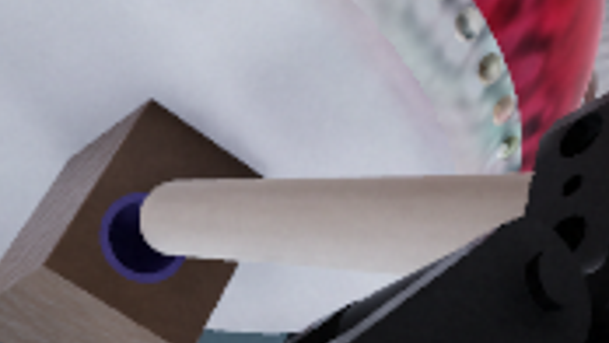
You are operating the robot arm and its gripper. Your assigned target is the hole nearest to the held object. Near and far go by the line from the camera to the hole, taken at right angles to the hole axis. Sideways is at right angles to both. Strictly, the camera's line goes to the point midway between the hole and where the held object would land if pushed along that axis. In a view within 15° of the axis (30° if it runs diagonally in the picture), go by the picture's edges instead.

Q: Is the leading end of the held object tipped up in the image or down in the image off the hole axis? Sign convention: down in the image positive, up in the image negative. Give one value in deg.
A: -12
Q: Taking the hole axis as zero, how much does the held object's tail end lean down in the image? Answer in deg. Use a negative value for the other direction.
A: 12
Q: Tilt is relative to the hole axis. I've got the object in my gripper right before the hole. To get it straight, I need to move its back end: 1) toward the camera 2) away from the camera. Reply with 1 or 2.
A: 2
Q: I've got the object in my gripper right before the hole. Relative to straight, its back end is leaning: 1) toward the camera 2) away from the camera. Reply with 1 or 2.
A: 1
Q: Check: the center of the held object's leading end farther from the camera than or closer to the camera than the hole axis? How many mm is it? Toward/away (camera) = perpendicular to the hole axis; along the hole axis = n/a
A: closer, 2.7 mm
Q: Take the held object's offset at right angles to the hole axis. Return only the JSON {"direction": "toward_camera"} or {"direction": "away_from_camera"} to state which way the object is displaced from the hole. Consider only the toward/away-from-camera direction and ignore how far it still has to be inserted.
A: {"direction": "toward_camera"}
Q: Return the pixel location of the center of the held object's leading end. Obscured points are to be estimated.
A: (173, 217)
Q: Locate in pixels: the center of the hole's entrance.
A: (145, 237)
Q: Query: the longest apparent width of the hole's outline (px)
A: 75 px
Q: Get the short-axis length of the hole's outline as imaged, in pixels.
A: 70 px
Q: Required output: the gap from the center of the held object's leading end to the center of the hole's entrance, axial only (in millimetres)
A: 18.1 mm
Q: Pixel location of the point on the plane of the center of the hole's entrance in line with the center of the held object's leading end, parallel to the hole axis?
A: (134, 240)
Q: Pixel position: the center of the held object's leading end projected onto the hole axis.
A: (183, 213)
